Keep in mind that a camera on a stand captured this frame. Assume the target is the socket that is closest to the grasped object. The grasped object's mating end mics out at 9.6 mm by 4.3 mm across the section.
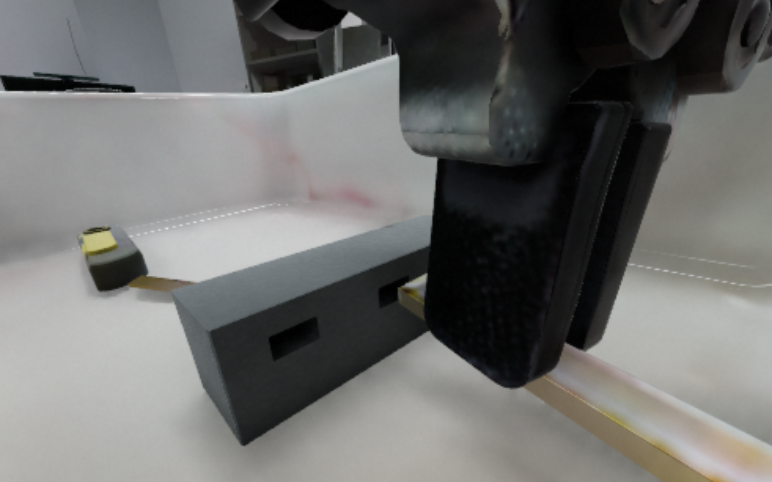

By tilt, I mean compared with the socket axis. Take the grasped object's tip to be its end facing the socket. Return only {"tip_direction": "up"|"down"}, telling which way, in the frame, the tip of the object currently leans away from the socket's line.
{"tip_direction": "up"}
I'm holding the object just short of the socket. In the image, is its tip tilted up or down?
Up
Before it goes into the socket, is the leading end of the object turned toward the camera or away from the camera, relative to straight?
away
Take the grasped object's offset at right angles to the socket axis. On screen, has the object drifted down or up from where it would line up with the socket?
Up
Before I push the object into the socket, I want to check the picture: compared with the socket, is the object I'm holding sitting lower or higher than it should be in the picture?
higher
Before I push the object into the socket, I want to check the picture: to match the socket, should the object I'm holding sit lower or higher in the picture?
lower
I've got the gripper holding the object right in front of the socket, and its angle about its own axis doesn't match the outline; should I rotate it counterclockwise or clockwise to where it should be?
Rotate it 8° clockwise.
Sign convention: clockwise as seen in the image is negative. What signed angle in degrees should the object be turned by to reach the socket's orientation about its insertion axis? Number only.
-8
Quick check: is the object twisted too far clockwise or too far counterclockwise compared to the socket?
counterclockwise
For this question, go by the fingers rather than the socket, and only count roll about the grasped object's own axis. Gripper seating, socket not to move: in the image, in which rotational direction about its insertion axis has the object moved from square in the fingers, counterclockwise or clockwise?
Counterclockwise
